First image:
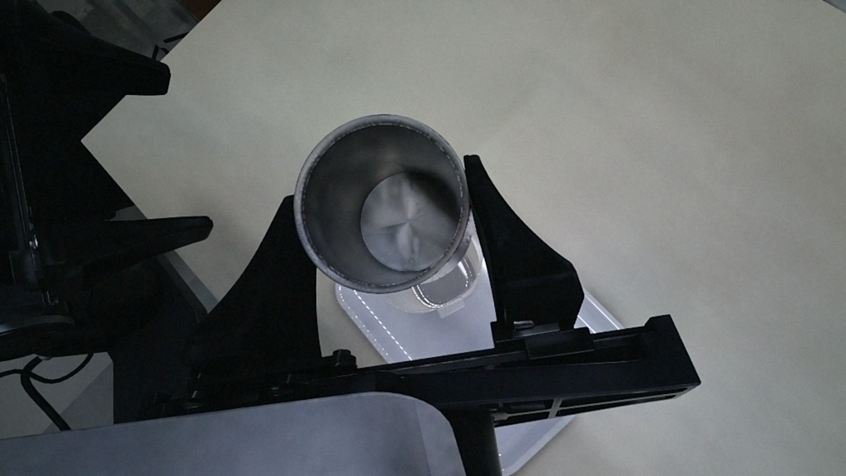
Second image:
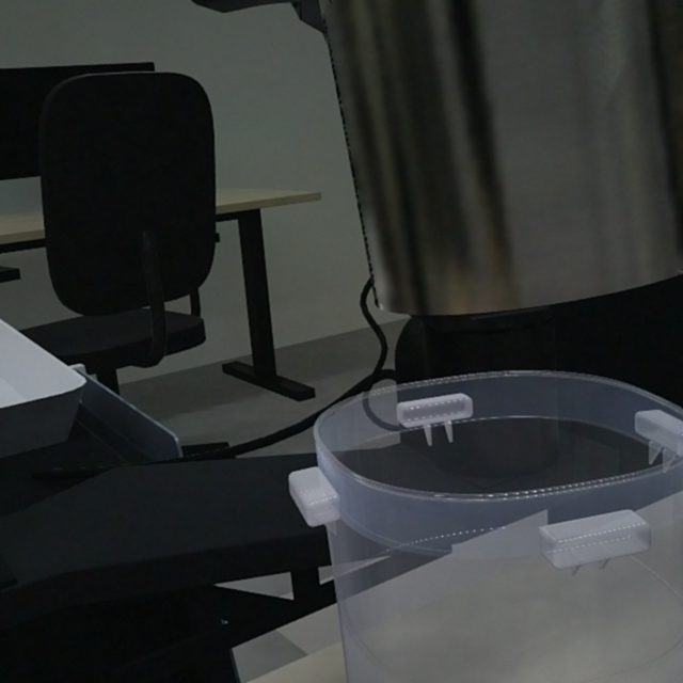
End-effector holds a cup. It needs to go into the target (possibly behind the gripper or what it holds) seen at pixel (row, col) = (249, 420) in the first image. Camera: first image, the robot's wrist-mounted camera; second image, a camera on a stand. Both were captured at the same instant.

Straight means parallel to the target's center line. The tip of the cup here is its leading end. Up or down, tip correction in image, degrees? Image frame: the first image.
Down 6°

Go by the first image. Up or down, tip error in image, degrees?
Up 6°

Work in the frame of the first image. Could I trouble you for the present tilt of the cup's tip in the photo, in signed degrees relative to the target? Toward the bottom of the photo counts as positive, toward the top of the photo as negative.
-6°

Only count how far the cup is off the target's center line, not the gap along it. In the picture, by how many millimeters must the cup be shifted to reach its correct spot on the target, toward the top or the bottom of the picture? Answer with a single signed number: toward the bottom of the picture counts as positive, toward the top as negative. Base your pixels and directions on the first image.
+9.8 mm

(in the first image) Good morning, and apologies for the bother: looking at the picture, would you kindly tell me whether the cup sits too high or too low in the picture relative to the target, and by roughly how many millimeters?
Too high, by 9.8 mm
